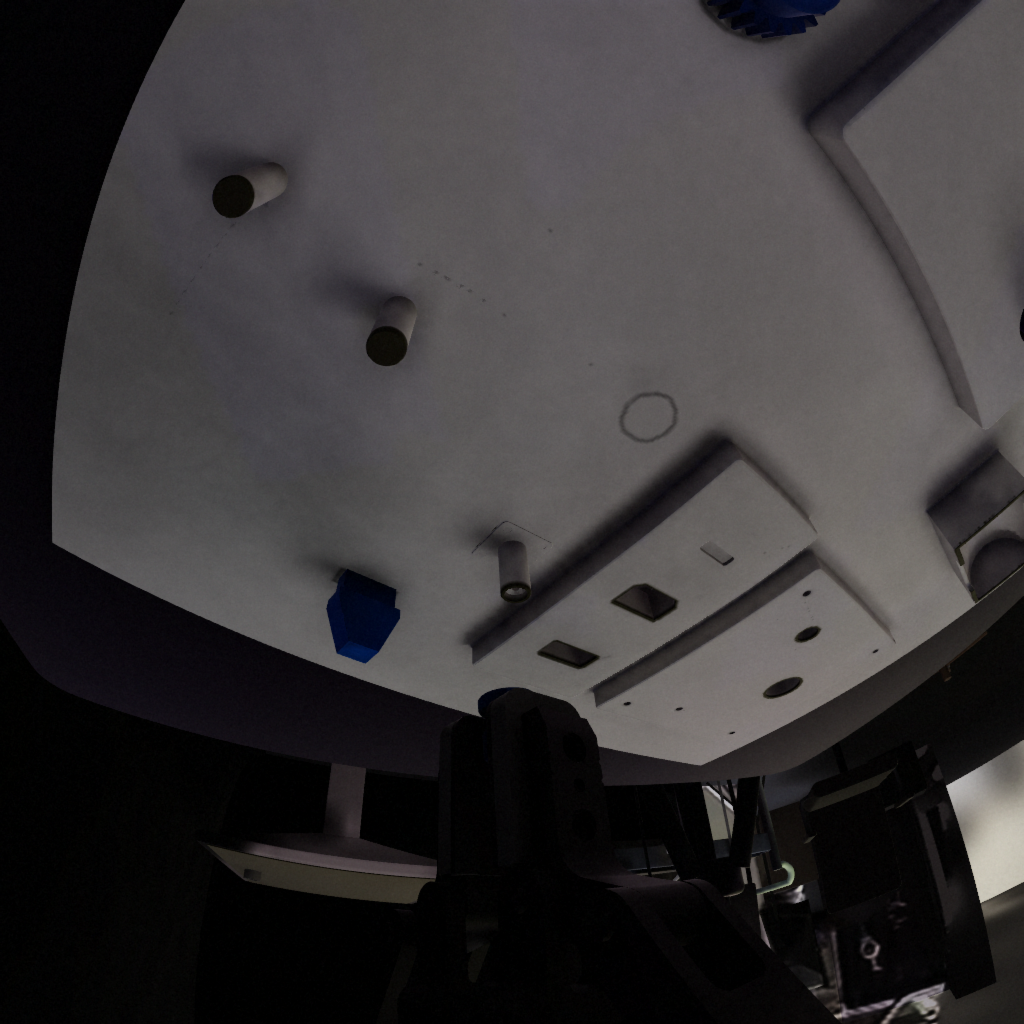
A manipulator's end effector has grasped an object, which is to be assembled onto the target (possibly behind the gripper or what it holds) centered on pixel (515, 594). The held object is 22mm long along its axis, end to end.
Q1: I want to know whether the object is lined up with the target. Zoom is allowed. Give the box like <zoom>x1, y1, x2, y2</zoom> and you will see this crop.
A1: <zoom>390, 570, 590, 770</zoom>
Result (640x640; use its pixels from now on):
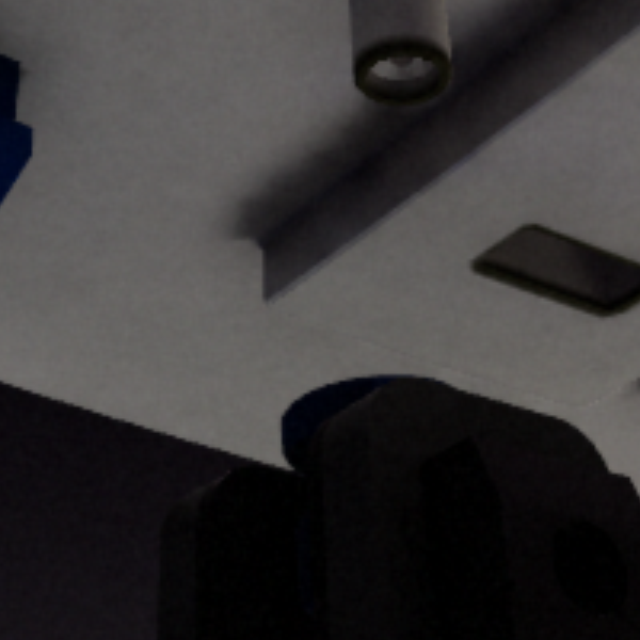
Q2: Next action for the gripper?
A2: Tilt the object's back end 2.7° to the left and 3.4° toward the viewer, pivoting on its leading end. Move the object 3.6 mm to the right. Then slide it straight on.
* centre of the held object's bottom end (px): (375, 409)
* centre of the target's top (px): (403, 79)
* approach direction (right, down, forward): [-0.05, -0.69, 0.73]
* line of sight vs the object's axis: 67.1°
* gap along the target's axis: 31.0 mm
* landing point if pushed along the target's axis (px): (360, 81)
